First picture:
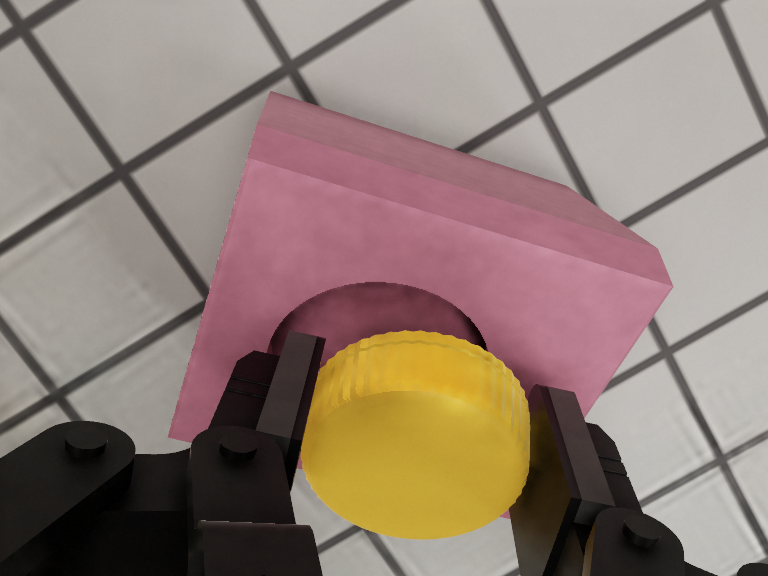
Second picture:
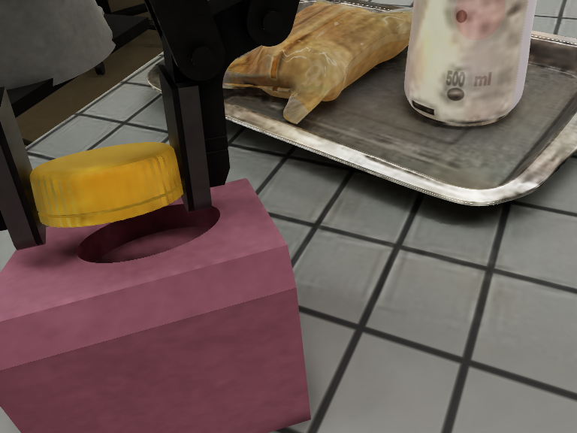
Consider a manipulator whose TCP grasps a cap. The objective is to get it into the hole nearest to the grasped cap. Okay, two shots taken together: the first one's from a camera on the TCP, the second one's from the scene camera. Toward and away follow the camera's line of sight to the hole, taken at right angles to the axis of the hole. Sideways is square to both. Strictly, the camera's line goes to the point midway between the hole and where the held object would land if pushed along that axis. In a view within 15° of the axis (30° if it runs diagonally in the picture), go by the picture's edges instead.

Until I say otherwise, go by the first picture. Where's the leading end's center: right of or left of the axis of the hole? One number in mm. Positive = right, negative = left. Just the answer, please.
7.3

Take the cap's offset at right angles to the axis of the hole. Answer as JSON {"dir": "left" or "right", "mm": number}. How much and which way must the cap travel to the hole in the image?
{"dir": "left", "mm": 7.3}

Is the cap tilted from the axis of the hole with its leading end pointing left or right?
right
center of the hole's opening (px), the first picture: (377, 372)
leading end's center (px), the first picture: (417, 414)
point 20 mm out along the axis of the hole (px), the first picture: (375, 450)
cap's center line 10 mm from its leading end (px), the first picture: (414, 455)
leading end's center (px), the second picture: (114, 203)
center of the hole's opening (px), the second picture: (149, 230)
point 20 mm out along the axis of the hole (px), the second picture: (130, 165)
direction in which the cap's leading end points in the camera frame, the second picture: [0.13, 0.94, 0.30]
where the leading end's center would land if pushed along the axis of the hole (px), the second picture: (125, 238)
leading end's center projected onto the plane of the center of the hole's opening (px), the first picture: (416, 373)
